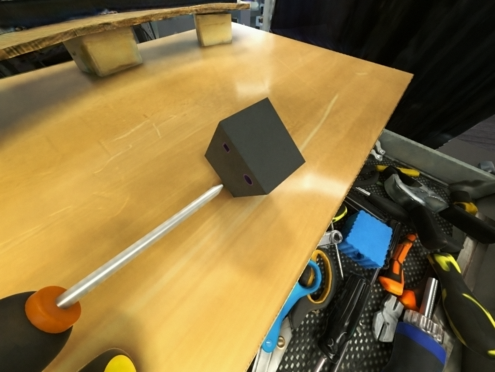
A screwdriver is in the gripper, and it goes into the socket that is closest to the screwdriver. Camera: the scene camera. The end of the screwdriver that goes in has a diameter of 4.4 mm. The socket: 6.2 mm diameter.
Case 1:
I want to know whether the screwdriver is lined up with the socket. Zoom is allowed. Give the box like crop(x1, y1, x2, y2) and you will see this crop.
crop(180, 120, 280, 220)
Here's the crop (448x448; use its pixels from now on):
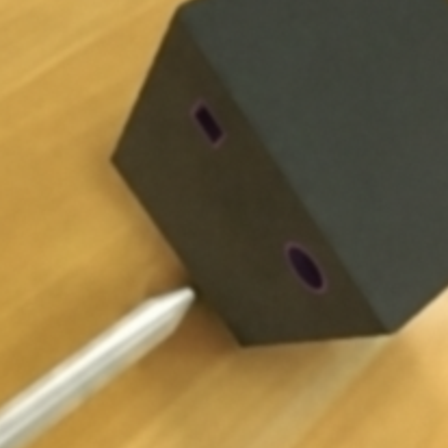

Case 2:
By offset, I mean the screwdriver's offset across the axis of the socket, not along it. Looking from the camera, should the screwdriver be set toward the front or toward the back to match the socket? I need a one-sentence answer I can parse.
It should be set toward the back.

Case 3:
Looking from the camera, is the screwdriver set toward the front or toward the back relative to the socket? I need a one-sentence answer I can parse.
It is set toward the front.

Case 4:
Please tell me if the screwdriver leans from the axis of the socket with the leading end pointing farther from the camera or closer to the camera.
Farther
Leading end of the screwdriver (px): (190, 293)
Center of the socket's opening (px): (305, 268)
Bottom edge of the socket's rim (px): (320, 288)
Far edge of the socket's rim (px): (296, 273)
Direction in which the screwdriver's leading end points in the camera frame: [0.66, -0.56, 0.50]
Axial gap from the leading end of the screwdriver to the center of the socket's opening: 14 mm
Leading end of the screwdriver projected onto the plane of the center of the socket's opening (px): (284, 225)
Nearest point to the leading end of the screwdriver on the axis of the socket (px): (215, 336)
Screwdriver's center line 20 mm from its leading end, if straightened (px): (30, 407)
